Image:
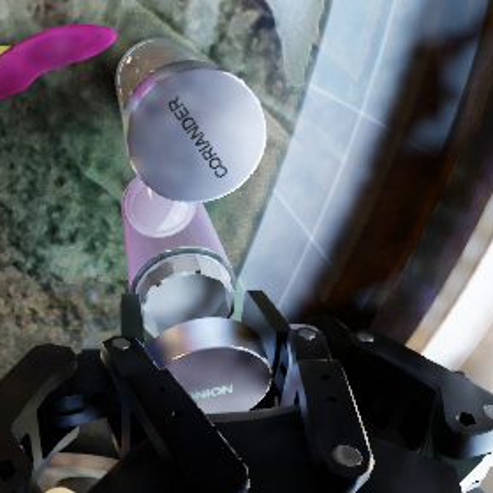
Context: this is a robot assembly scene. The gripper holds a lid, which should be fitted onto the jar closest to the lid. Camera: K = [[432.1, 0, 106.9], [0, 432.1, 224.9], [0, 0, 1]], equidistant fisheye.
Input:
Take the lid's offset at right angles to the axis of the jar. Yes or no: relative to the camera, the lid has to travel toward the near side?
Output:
Yes

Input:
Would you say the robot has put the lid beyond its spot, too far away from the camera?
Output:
Yes
